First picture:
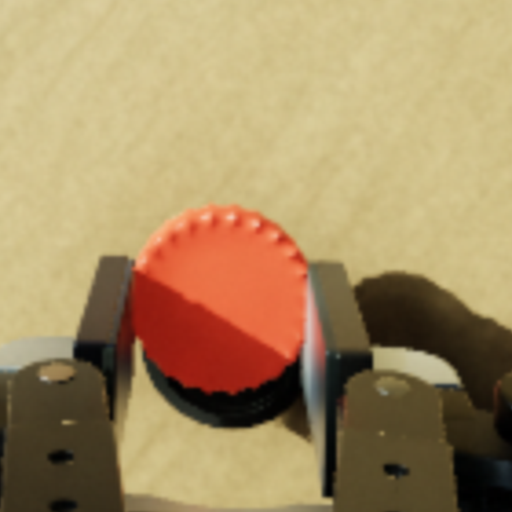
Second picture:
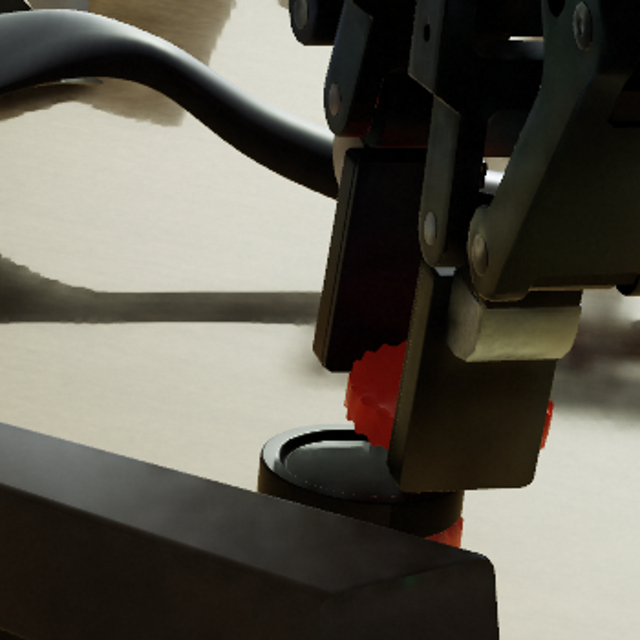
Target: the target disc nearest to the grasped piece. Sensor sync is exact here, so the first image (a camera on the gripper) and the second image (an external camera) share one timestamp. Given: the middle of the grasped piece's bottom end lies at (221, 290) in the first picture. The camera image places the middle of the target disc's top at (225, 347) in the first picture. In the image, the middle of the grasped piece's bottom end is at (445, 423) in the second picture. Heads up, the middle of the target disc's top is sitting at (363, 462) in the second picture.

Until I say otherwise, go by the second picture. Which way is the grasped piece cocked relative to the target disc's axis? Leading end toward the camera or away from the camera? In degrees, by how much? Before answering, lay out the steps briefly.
Leading end at (445, 423)
10 mm back along its center line: (455, 366)
If it were straight, that would be at (452, 363)
The difference has a component of 2.5 px toward the camera
At about 2.31 px/mm, that's 2.5 / 2.31 = 1.1 mm
Its tail end leans asin(1.1 / 10) = 6° that way, so its leading end points away from the camera
Answer: Away, 6 deg
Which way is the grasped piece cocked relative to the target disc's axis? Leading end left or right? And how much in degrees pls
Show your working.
Leading end at (445, 423)
10 mm back along its center line: (455, 366)
If it were straight, that would be at (452, 363)
The difference has a component of 3.1 px right
At about 6.5 px/mm, that's 3.1 / 6.5 = 0.5 mm
Its tail end leans asin(0.5 / 10) = 3° that way, so its leading end points left
Answer: Left, 3 deg
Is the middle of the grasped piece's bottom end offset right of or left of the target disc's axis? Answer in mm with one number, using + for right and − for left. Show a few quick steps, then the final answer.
Leading end at (445, 423), target disc at (363, 462)
Gap along the axis ≈ 5.7 mm
Pushed straight on, it lands at (441, 457)
Its miss has a component of 76.9 px right
Scale that way ≈ 6.46 px/mm
Offset = 76.9 / 6.46 = 11.9 mm
Answer: 11.9
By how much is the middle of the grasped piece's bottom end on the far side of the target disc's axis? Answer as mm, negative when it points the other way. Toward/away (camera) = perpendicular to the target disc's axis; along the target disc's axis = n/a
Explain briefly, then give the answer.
The second picture: leading end at (445, 423), target disc at (363, 462)
The first picture: leading end at (221, 290), target disc at (225, 347)
Let g be the gap along the axis, d the offset away from the second picture's camera, and s the offset to the right in the second picture
s ≈ 11.9 mm
In the second picture it looks 7.3 mm out along the axis: 0.93 g + 0.38 d = 7.3
In the first picture it looks -3.0 mm across the axis (right is positive): -0.98 d + 0.2 s = -3.0
Solving: g = 5.6 mm, d = 5.5 mm
Answer: 5.5
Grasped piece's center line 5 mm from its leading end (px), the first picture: (221, 301)
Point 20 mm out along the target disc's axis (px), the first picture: (212, 402)
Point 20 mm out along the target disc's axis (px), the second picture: (376, 341)
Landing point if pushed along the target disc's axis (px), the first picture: (225, 277)
